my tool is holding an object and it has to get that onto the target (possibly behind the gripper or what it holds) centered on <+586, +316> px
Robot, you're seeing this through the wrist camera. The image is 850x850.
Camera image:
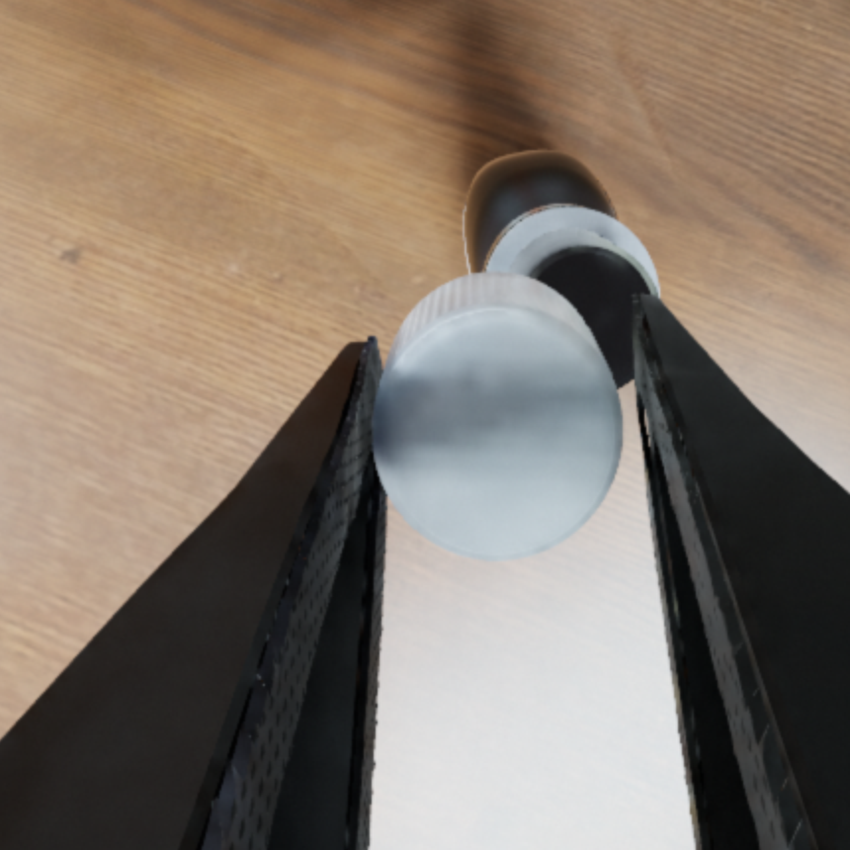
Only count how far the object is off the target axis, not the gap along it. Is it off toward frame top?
No
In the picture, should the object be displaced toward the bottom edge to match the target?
No
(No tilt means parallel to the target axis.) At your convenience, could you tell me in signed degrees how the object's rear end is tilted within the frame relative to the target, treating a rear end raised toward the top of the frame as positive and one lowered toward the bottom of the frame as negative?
-5°
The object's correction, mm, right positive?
13.6 mm
